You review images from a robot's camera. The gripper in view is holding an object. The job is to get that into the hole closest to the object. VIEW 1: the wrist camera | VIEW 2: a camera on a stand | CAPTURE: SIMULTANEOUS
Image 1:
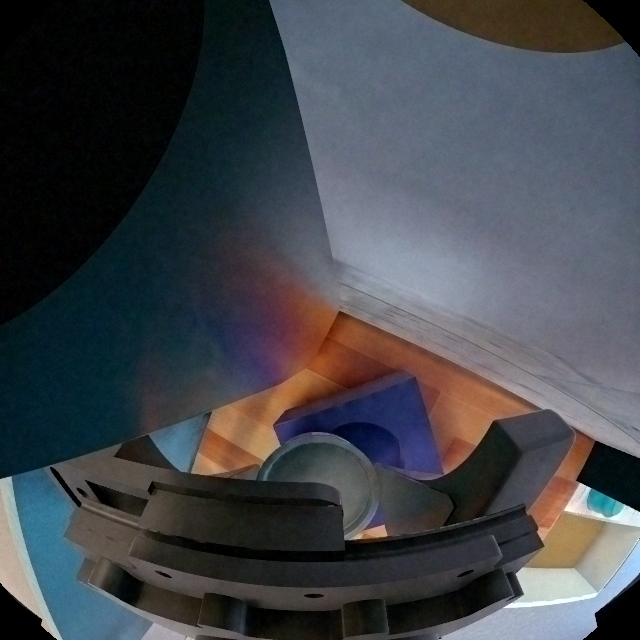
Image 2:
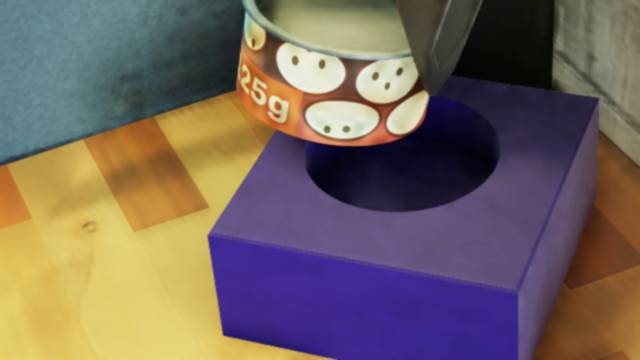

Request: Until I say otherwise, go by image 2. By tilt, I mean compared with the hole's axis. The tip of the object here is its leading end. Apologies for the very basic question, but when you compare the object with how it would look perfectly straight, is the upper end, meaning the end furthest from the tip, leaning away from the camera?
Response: Yes
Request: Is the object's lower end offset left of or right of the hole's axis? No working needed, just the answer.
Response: left
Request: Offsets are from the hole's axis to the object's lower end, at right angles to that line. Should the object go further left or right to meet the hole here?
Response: right
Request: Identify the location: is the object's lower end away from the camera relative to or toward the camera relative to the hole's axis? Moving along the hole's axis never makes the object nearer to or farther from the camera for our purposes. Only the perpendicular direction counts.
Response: away
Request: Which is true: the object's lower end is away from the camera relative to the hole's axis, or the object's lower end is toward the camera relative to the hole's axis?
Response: away
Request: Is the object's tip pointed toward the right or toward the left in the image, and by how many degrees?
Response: Toward the left, 13°
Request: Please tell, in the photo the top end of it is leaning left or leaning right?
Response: right
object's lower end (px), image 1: [317, 478]
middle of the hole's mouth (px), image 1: [357, 466]
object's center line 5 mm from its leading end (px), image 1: [317, 481]
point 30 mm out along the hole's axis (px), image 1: [359, 488]
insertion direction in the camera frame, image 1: [0.09, 0.06, 0.99]
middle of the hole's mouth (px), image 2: [401, 149]
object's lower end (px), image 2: [331, 96]
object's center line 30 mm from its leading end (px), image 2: [345, 13]
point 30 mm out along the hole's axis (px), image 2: [397, 72]
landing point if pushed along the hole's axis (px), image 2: [334, 128]
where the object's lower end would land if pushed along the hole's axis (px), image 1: [319, 470]
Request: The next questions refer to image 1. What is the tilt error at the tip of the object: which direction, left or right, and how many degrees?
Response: Left, 5°
